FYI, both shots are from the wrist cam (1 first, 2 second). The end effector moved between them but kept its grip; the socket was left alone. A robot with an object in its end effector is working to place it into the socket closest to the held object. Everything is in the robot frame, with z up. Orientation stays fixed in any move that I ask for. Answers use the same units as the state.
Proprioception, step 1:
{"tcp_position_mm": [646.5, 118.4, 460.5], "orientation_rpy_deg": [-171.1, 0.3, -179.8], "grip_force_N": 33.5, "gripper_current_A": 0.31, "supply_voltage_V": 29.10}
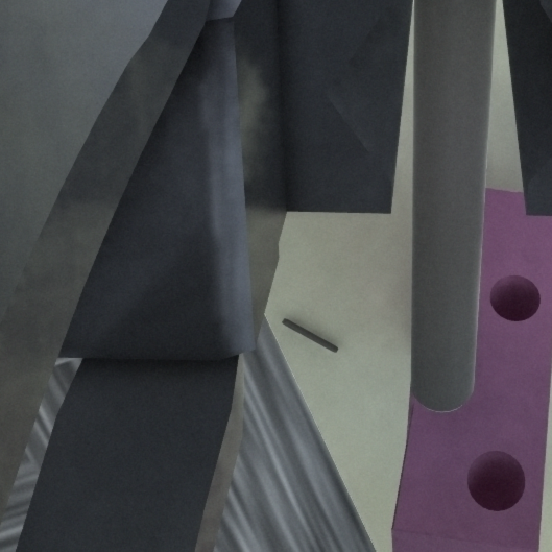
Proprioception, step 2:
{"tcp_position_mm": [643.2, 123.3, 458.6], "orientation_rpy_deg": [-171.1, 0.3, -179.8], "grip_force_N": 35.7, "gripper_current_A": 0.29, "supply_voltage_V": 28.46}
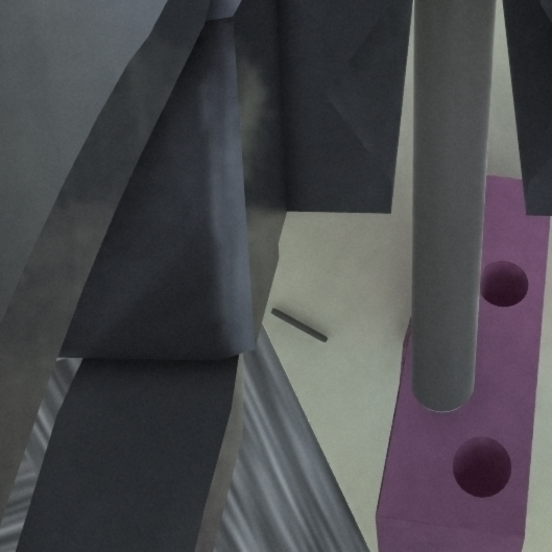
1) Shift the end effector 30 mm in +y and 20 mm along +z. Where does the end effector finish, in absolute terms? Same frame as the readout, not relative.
[643.2, 153.3, 478.6]
